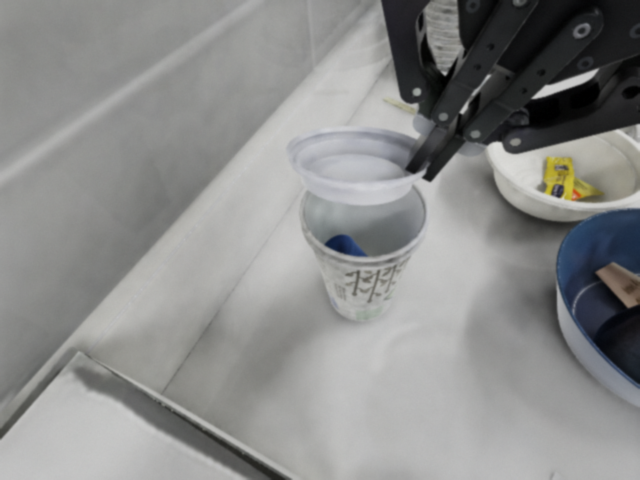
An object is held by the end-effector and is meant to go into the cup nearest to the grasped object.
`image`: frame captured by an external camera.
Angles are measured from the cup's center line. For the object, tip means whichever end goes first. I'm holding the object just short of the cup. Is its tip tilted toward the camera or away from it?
Toward the camera.

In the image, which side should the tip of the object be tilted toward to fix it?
Right

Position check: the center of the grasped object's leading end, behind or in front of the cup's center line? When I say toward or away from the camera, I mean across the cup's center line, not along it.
Behind
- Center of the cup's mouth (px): (363, 206)
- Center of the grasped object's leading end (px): (355, 178)
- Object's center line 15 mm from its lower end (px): (357, 157)
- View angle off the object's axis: 65°
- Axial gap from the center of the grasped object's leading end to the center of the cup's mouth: 0.019 m
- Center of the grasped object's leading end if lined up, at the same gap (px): (364, 186)
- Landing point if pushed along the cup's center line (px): (355, 198)
